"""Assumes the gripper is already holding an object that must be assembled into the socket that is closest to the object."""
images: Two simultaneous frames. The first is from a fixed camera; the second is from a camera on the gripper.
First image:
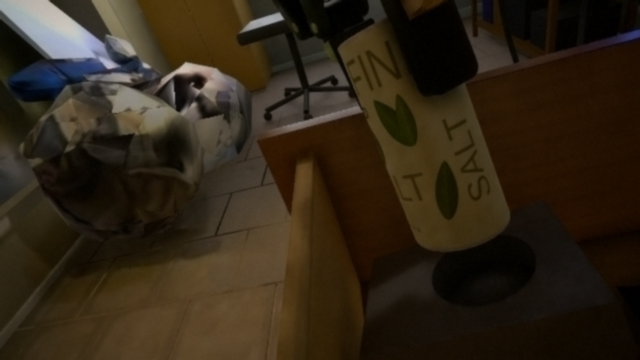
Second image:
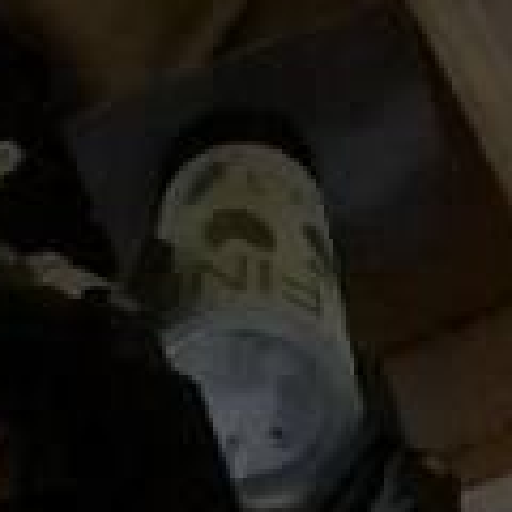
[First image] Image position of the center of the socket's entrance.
(479,267)

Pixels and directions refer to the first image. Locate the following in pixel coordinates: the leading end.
(461,228)

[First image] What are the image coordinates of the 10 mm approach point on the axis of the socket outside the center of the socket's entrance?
(470,250)

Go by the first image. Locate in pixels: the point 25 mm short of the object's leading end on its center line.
(442,177)

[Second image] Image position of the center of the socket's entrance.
(237,190)

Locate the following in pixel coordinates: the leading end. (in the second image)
(243,217)

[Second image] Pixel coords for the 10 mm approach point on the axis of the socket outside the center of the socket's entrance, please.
(239,198)

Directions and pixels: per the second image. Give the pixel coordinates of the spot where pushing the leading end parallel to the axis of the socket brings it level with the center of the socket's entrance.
(239,200)

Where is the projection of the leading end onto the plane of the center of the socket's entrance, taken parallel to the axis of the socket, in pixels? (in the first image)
(479,262)

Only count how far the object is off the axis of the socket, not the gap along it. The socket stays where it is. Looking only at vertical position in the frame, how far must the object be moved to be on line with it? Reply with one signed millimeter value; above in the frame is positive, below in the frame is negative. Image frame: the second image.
+3 mm

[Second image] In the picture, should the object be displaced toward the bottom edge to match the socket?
No

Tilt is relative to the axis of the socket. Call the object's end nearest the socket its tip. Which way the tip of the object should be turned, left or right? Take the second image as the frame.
It should be turned to the left.

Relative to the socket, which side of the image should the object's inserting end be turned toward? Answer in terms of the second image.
Left

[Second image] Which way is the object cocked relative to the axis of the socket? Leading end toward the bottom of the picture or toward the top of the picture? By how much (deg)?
8.3° up
